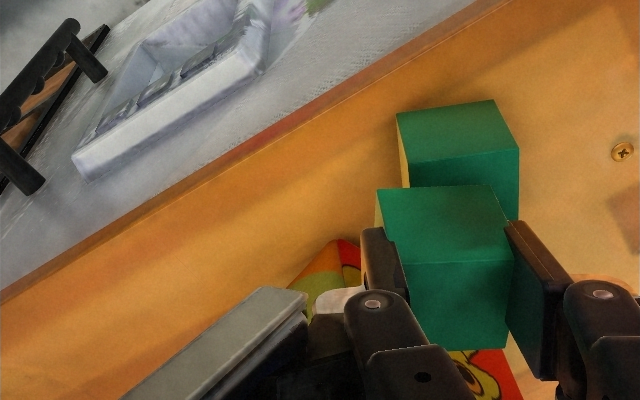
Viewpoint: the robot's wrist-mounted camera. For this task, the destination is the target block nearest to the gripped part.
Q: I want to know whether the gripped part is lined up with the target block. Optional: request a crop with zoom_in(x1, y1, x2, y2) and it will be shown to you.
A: zoom_in(260, 50, 580, 370)
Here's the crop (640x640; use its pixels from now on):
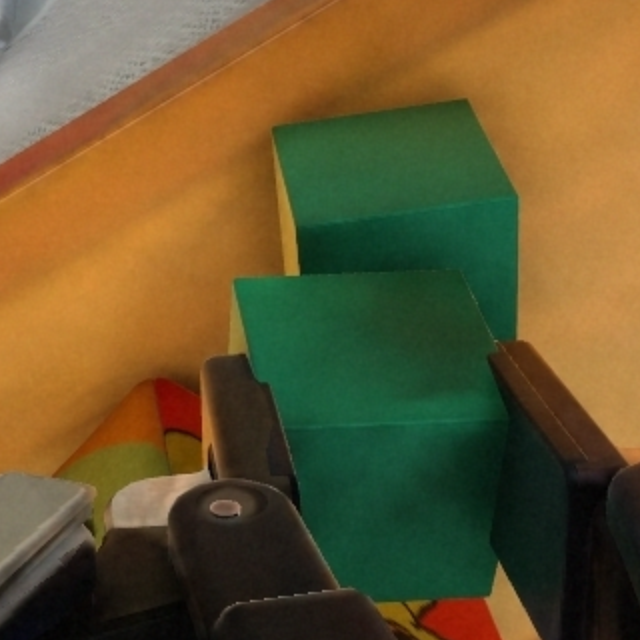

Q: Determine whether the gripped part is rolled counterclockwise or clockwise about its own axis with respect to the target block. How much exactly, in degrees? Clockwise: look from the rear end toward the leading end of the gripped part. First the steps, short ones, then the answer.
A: Across its leading end, its midline runs from (227, 367) to (445, 357)
Matched to the target block, that would run from (227, 379) to (446, 345)
So it's rolled about 8° clockwise
Answer: Clockwise, 8°

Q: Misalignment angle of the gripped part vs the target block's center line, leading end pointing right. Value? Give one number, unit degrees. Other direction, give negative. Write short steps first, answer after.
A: Leading end at (336, 362)
20 mm back along its center line: (368, 465)
If it were straight, that would be at (362, 461)
The difference has a component of 5.0 px right
At about 8.38 px/mm, that's 5.0 / 8.38 = 0.6 mm
Its rear end leans asin(0.6 / 20) = 2° that way, so its leading end points left
Answer: -2

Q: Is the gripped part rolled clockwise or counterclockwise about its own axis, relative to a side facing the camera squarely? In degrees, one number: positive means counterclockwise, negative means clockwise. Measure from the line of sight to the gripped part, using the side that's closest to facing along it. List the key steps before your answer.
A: Across its leading end, its midline runs from (227, 367) to (445, 357)
Square to the camera, that would run from (231, 394) to (445, 330)
So it's rolled about 18° clockwise
Answer: -18

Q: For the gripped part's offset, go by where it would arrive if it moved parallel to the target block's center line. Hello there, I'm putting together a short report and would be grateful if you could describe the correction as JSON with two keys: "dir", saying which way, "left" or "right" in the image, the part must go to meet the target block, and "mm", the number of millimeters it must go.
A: {"dir": "right", "mm": 11.6}

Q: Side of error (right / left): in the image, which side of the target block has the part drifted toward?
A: Left

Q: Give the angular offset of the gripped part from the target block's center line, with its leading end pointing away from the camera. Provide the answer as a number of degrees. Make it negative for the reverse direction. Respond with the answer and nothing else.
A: -2

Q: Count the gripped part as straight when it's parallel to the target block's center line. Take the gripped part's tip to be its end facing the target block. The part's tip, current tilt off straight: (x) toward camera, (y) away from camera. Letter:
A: x

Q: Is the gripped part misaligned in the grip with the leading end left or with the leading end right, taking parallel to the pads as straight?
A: Left

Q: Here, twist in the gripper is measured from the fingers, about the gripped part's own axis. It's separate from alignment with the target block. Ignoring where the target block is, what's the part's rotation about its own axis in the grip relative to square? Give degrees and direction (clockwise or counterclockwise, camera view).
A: 2° clockwise
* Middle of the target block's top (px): (410, 302)
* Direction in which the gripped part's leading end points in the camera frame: [-0.07, -0.58, 0.81]
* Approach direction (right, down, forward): [-0.02, -0.56, 0.83]
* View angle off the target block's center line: 36°
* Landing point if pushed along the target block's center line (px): (327, 326)
